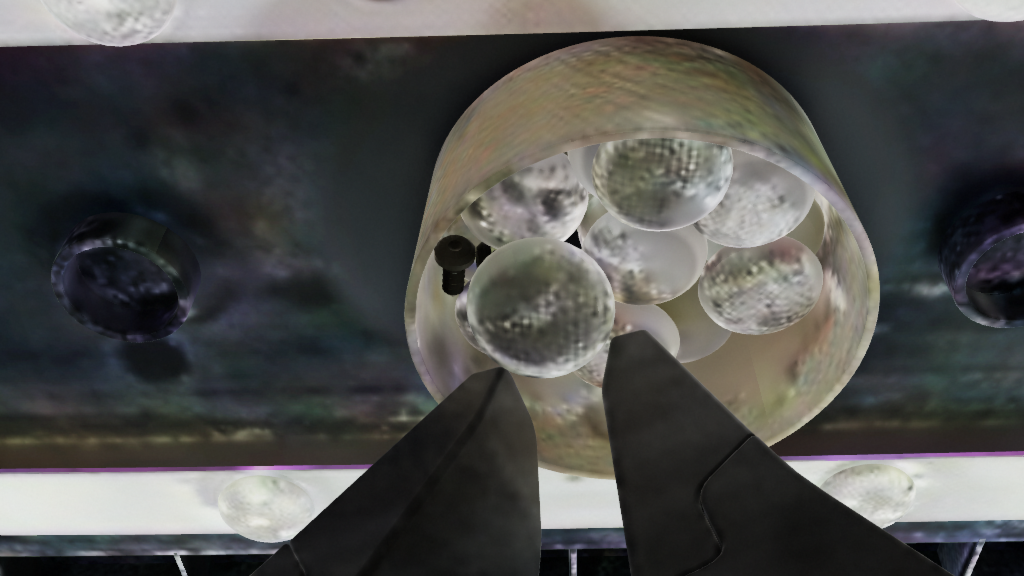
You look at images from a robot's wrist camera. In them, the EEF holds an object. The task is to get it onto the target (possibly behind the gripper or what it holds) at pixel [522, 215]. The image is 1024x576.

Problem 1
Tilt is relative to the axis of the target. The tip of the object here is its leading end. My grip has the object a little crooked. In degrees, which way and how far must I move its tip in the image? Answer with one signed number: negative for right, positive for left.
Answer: 5°
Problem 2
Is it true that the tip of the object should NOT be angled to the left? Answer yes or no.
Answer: no
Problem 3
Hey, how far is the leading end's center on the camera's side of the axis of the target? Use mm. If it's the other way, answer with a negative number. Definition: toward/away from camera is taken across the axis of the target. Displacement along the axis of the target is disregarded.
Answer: -1
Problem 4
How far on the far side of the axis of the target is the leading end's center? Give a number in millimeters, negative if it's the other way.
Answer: 1
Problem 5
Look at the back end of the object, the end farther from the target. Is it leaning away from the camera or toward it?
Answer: Toward it
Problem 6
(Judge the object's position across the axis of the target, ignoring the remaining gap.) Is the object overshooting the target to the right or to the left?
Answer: right
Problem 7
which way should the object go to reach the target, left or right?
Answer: left
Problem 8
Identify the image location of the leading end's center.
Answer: (540,305)
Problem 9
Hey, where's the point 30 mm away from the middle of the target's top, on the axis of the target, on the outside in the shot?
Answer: (519,402)
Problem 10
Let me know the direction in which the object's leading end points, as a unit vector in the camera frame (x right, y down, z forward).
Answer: [0.11, -0.33, 0.94]
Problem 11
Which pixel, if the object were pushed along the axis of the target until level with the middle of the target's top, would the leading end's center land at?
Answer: (540,219)
